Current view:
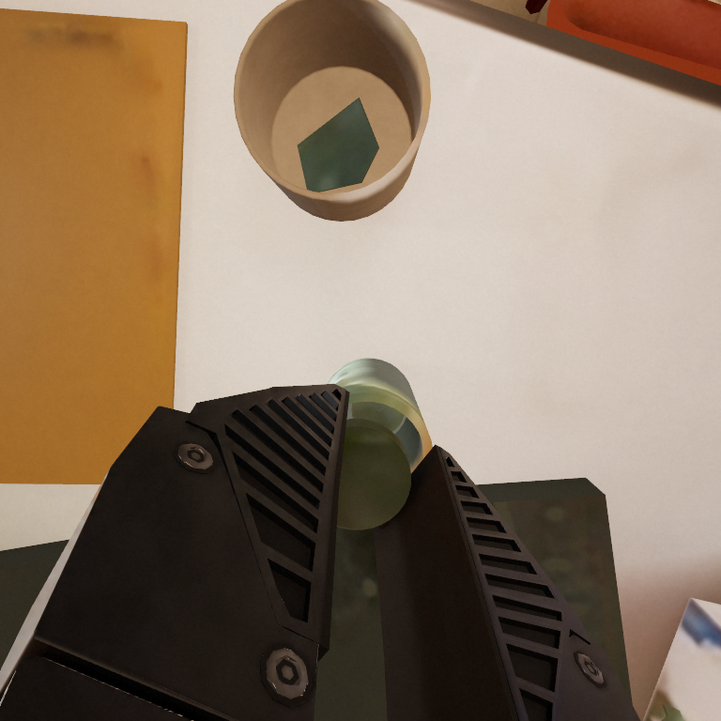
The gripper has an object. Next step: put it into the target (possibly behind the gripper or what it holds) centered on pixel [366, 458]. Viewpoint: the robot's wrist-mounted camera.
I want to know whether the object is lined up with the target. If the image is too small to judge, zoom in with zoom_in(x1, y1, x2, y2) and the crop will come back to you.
zoom_in(210, 330, 430, 550)
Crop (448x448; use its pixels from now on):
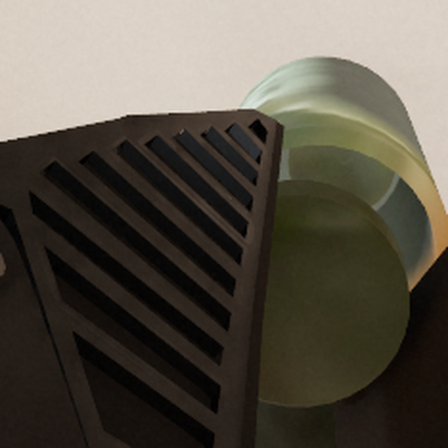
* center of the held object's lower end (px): [298, 281]
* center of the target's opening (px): [318, 260]
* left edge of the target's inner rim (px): [199, 253]
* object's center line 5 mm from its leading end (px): [297, 298]
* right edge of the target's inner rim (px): [438, 268]
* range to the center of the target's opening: 13.5 cm
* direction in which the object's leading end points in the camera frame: [0.03, -0.18, 0.98]
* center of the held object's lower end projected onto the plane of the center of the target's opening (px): [302, 236]
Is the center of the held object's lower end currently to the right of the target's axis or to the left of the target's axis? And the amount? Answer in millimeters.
2.4 mm left
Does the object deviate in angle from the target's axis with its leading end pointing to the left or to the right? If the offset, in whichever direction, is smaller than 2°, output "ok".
ok
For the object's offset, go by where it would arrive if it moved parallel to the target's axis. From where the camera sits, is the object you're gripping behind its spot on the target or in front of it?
In front
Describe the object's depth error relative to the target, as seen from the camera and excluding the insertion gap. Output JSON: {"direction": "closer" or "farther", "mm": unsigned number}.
{"direction": "closer", "mm": 3.3}
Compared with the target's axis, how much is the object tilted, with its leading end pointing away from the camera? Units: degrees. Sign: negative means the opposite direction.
-2
